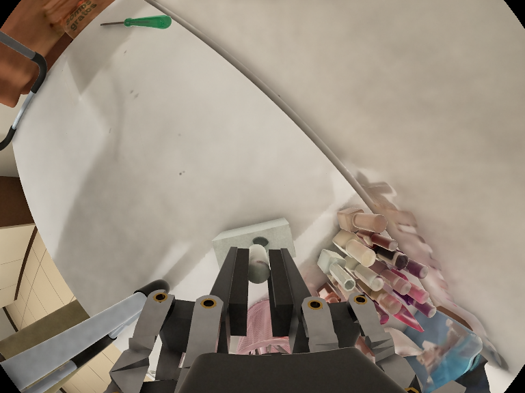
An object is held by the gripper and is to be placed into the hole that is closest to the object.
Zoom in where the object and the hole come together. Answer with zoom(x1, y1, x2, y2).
zoom(210, 190, 310, 290)
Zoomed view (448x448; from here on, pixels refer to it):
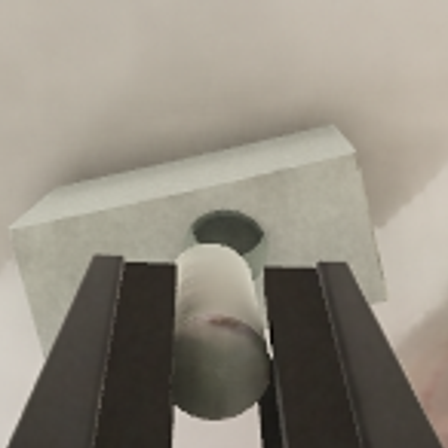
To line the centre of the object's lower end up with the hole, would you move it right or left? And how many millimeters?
right, 2.1 mm
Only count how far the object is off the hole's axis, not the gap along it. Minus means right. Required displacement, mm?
-2.1 mm
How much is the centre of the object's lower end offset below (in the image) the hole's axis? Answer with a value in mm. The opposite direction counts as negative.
0.2
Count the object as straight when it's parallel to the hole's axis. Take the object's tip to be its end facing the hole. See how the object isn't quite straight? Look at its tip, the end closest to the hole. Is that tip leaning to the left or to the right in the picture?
Left
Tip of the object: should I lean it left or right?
Right.
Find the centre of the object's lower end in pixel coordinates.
(209, 282)
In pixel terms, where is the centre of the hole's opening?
(225, 250)
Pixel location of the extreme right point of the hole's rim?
(268, 250)
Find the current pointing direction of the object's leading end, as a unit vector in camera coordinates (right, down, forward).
[-0.06, 0.02, 1.00]
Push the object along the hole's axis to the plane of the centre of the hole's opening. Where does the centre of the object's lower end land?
(214, 251)
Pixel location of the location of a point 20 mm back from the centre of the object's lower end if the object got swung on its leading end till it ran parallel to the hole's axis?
(204, 315)
